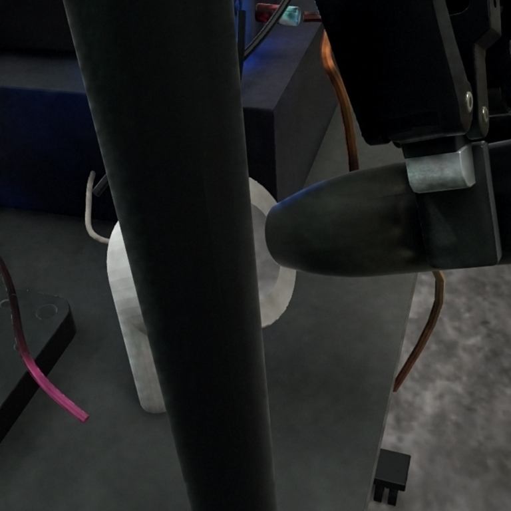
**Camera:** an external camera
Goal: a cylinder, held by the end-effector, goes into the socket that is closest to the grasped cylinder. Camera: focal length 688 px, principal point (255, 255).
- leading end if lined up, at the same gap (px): (280, 241)
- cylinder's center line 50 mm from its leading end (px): (398, 218)
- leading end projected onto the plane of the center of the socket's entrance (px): (247, 244)
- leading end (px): (280, 236)
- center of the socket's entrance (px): (247, 249)
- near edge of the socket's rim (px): (213, 258)
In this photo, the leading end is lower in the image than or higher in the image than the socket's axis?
higher
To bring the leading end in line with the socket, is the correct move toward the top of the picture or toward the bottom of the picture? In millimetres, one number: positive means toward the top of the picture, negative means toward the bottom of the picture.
-2.1
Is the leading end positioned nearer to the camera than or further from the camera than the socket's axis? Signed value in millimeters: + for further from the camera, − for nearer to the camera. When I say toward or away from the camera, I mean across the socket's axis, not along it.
0.9
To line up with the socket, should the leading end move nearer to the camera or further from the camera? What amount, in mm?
nearer, 0.9 mm
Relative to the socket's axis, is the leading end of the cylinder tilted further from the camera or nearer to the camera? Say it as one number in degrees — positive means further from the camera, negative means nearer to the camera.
-5
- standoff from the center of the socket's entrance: 17.1 mm
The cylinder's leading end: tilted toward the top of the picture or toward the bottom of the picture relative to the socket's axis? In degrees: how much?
up, 5°
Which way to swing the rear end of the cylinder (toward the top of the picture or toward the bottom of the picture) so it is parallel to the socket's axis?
up
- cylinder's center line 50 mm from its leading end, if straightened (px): (391, 207)
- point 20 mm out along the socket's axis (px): (285, 240)
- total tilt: 7°
